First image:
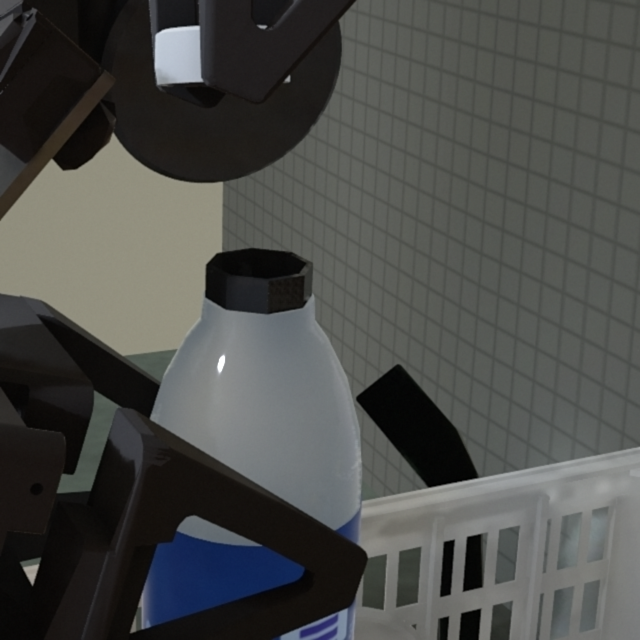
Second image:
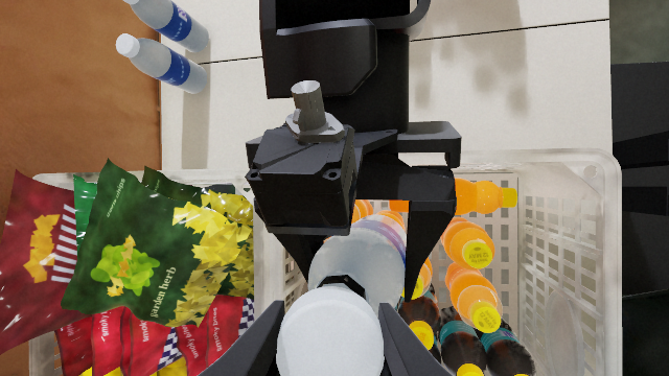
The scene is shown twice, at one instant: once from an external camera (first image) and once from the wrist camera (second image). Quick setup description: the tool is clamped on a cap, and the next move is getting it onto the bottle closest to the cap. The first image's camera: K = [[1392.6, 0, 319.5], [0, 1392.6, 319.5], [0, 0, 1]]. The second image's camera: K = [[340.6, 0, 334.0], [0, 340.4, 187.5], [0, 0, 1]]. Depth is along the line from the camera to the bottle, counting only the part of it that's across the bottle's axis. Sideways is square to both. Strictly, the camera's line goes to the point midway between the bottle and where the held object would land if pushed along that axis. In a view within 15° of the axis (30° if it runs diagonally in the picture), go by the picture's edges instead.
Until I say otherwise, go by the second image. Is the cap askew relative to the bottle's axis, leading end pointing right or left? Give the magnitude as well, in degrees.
12 deg left

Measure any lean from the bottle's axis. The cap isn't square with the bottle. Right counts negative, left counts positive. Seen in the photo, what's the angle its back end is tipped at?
-12°

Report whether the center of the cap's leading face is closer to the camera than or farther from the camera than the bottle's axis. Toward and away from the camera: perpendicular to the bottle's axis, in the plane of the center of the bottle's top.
closer

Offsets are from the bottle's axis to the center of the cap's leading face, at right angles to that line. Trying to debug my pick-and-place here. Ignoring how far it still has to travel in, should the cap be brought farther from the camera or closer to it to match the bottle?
Farther
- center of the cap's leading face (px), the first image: [223, 83]
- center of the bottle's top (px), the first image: [259, 263]
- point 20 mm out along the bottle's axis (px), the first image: [260, 178]
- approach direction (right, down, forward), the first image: [-0.03, 0.94, 0.33]
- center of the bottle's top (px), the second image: [336, 307]
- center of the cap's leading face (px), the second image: [330, 334]
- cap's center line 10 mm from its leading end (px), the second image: [330, 351]
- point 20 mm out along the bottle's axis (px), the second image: [325, 326]
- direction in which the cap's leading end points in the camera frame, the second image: [0.01, -0.04, 1.00]
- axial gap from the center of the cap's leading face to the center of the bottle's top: 41 mm
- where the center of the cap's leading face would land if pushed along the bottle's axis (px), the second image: [353, 293]
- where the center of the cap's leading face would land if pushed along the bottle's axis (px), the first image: [222, 257]
